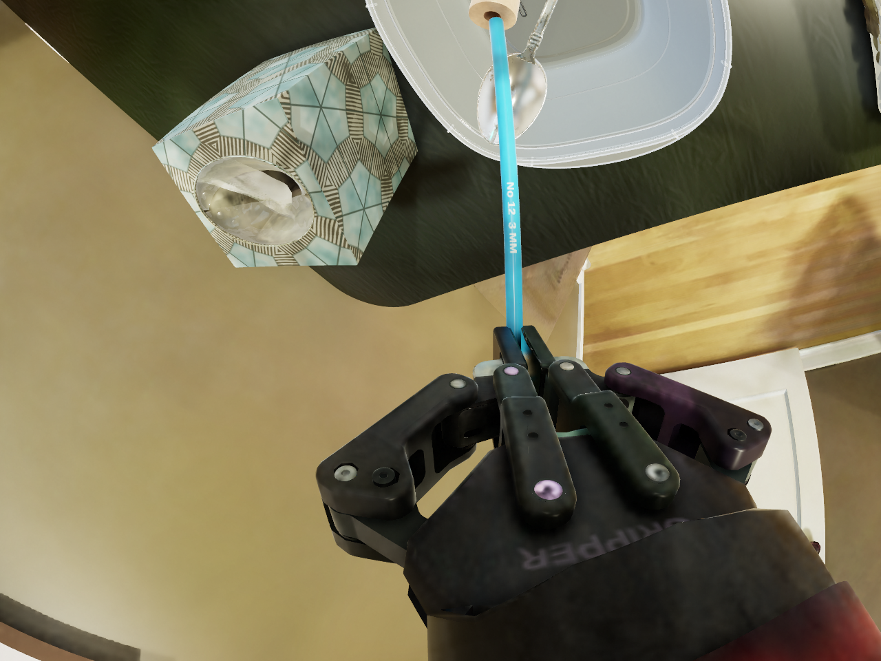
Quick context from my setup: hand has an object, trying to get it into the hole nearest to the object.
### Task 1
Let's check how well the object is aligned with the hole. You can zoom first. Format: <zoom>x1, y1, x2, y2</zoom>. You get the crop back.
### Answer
<zoom>440, 0, 540, 100</zoom>
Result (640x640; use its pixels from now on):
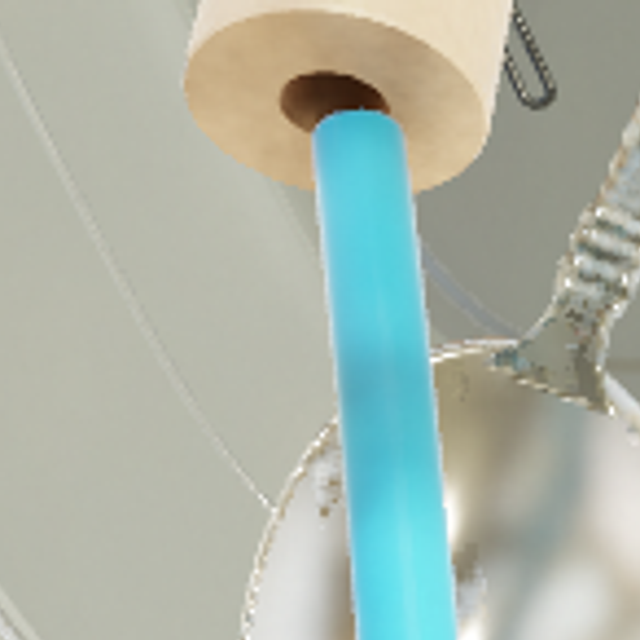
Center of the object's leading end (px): (357, 130)
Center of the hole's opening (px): (334, 107)
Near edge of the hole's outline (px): (341, 73)
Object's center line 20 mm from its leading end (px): (378, 330)
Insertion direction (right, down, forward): [0.20, -0.98, -0.09]
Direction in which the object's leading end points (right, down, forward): [-0.03, -0.99, -0.12]
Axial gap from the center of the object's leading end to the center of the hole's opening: 0.9 mm
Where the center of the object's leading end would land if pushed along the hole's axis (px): (358, 122)
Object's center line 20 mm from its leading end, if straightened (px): (316, 318)
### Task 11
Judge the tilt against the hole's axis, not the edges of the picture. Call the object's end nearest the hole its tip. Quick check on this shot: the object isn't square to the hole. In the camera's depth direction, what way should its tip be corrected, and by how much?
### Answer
Away from the camera, 2°
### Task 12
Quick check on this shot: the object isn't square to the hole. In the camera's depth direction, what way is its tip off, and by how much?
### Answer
Toward the camera, 2°
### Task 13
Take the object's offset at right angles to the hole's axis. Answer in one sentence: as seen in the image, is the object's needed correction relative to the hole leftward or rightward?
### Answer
Its needed correction is leftward.
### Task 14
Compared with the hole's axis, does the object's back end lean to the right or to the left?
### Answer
Right
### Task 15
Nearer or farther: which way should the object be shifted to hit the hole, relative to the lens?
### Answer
Nearer
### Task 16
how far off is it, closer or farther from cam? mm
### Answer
farther, 1.3 mm
